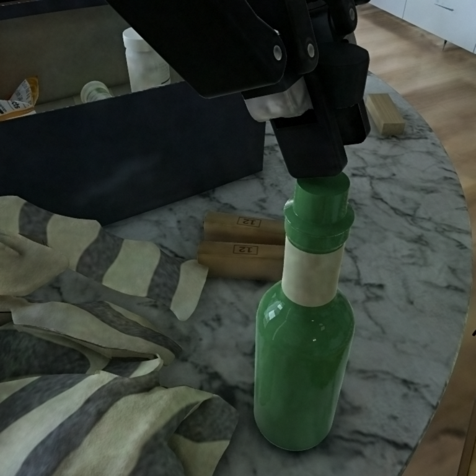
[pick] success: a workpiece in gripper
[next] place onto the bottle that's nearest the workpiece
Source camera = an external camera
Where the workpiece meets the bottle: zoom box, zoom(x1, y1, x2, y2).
zoom(220, 0, 460, 240)
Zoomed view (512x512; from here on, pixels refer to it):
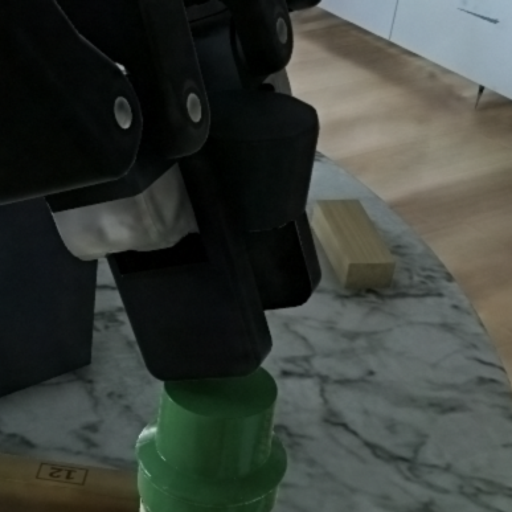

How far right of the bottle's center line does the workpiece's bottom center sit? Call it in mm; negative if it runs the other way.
-1.3

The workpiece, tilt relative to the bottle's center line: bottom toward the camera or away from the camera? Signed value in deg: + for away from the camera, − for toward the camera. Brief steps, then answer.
If it were straight, the workpiece would be seen about 65° from end-on
It's seen about 65° from end-on
Its top leans 65 - 65 = 0°
=> 0

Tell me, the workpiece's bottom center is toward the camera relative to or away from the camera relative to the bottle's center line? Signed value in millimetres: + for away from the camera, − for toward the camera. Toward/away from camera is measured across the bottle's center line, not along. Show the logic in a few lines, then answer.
Bottom at (236, 202), bottle at (220, 384)
Gap along the axis ≈ 29.1 mm
Pushed straight on, it lands at (217, 351)
Its miss has a component of 33.0 px away from the camera
Scale that way ≈ 3.12 px/mm
Offset = 33.0 / 3.12 = 10.6 mm
=> 10.6

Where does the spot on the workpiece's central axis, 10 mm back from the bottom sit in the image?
(243, 142)

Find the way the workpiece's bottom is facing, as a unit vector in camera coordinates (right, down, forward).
[0.02, 0.74, 0.67]

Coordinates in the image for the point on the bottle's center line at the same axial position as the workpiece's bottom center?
(240, 232)

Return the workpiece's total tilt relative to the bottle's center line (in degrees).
1
